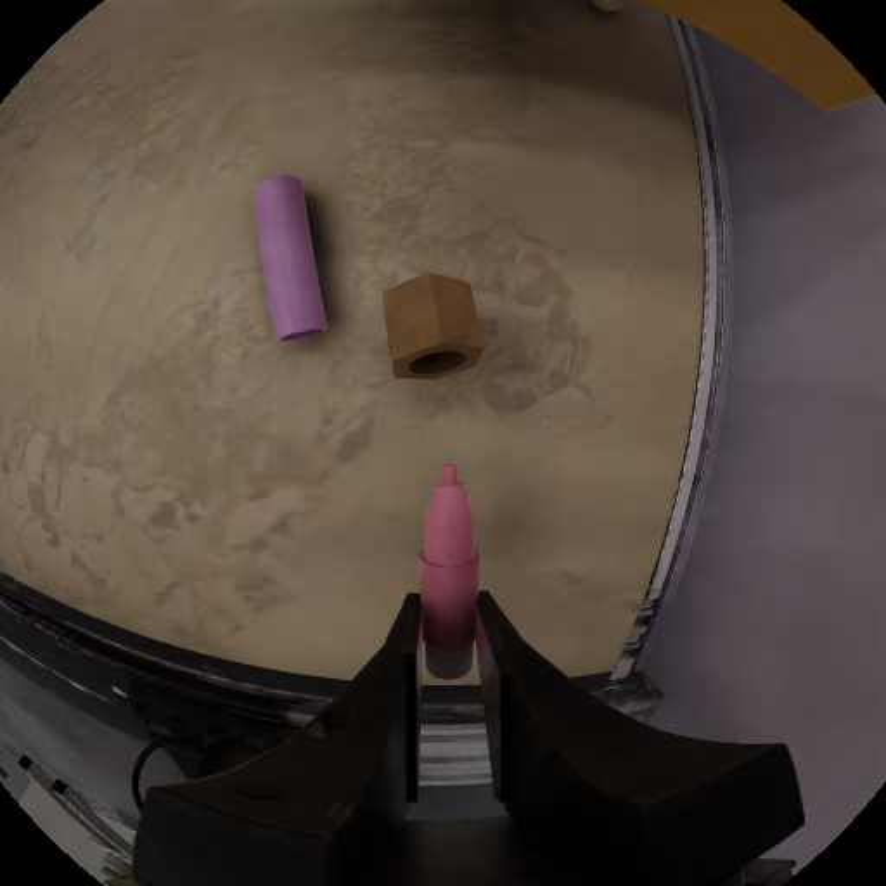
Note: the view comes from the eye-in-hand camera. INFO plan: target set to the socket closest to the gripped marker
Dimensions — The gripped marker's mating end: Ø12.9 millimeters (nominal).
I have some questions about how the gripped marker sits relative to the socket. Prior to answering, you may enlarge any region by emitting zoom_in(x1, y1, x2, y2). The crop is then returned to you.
zoom_in(230, 300, 620, 690)
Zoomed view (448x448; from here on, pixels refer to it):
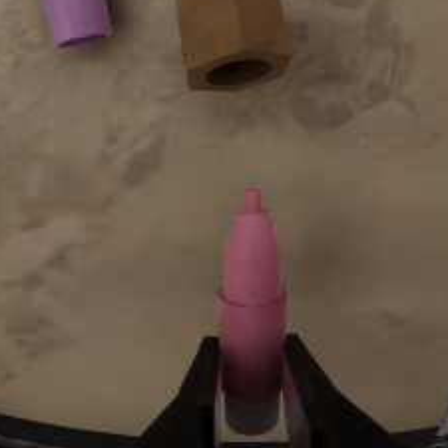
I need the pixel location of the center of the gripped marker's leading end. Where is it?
(252, 186)
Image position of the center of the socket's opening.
(238, 73)
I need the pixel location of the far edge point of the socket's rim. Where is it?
(240, 84)
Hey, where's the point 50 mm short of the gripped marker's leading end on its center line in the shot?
(252, 349)
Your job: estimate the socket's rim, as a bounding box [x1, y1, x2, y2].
[205, 59, 271, 85]
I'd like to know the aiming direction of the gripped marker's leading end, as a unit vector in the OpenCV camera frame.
[0.00, -0.99, -0.12]
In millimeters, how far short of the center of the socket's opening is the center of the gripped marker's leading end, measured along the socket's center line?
27.8 mm
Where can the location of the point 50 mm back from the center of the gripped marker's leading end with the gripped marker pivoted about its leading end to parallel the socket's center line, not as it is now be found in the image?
(285, 364)
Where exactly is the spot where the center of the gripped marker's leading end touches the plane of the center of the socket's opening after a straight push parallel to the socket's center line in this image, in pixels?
(234, 89)
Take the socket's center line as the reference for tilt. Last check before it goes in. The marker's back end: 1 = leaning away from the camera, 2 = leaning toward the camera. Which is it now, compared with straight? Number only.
1
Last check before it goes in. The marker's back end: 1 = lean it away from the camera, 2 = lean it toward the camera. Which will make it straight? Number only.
2
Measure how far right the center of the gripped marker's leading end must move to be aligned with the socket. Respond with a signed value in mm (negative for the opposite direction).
1.9
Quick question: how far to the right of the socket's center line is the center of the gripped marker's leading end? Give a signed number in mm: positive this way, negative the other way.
-1.9
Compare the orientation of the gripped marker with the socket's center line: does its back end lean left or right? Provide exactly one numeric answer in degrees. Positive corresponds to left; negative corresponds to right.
10
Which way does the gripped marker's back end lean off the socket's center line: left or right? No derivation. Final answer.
Left
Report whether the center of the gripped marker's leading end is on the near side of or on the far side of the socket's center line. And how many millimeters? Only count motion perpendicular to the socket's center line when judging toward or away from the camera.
Far side, 12.3 mm
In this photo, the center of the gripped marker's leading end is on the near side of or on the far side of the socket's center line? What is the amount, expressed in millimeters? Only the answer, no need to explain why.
Far side, 12.3 mm
